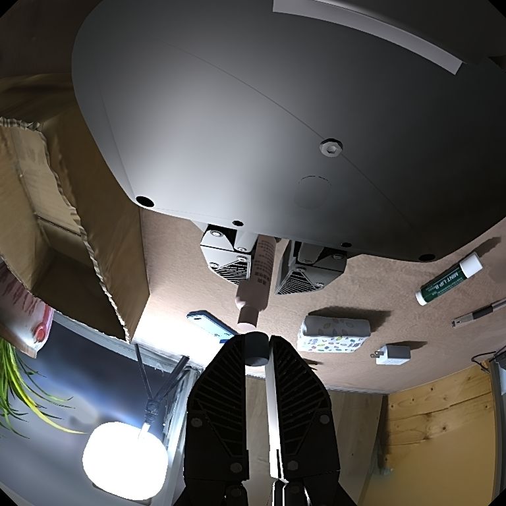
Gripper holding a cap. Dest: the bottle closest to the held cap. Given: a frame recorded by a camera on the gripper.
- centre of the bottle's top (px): (246,327)
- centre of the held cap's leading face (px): (255,337)
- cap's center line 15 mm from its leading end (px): (255,362)
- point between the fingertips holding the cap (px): (255,345)
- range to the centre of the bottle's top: 14.3 cm
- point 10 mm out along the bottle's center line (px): (243,342)
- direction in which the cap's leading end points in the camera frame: [-0.03, -0.65, 0.76]
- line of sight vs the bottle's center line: 67°
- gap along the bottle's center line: 8.1 mm
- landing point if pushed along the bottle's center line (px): (257,324)
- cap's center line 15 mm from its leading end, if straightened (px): (250,363)
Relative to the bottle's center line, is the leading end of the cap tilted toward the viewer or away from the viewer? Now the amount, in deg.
away, 9°
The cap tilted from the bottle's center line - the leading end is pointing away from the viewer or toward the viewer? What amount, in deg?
away, 9°
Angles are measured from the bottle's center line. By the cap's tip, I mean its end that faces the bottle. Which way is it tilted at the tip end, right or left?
left
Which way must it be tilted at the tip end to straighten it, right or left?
right
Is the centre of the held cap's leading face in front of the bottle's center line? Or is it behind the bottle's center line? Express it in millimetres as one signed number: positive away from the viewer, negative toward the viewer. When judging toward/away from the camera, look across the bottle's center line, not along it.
-6.3
